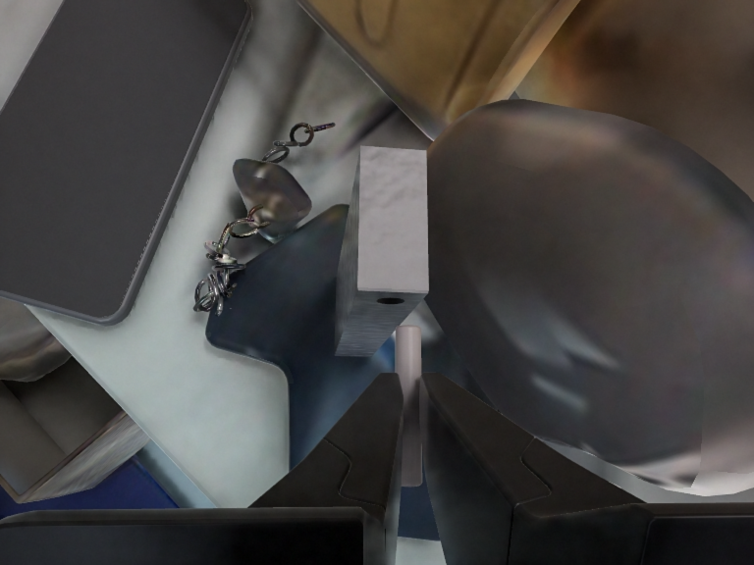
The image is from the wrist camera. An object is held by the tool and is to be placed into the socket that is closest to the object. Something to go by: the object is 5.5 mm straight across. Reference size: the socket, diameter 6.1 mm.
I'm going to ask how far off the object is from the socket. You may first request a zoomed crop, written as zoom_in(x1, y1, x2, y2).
zoom_in(320, 270, 540, 490)
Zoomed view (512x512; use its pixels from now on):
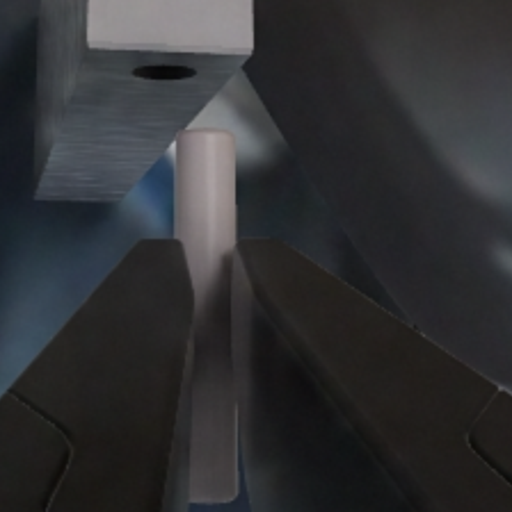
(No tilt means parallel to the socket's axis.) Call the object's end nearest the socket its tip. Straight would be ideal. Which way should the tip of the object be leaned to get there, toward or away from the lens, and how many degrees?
Away from the lens, 4°
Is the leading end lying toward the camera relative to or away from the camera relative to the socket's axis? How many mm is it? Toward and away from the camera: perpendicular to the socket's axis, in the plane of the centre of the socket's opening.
Away, 2 mm
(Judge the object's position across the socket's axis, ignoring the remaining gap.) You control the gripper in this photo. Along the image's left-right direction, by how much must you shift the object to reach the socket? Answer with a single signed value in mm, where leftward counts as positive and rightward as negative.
+4 mm
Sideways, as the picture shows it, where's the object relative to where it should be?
Too far right
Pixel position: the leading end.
[205, 130]
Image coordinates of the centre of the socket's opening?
[164, 72]
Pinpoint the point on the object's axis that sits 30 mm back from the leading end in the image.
[206, 466]
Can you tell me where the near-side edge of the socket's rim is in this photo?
[163, 64]
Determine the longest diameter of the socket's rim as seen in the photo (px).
67 px
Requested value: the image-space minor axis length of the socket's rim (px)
16 px
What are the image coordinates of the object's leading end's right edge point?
[235, 130]
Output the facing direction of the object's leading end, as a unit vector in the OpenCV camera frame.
[0.01, -0.98, 0.19]
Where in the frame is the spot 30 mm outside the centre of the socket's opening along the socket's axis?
[163, 408]
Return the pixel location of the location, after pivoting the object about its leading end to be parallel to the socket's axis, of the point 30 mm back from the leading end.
[206, 469]
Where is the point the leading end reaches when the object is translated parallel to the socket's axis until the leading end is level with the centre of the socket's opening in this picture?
[204, 78]
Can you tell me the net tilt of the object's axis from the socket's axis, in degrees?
4°
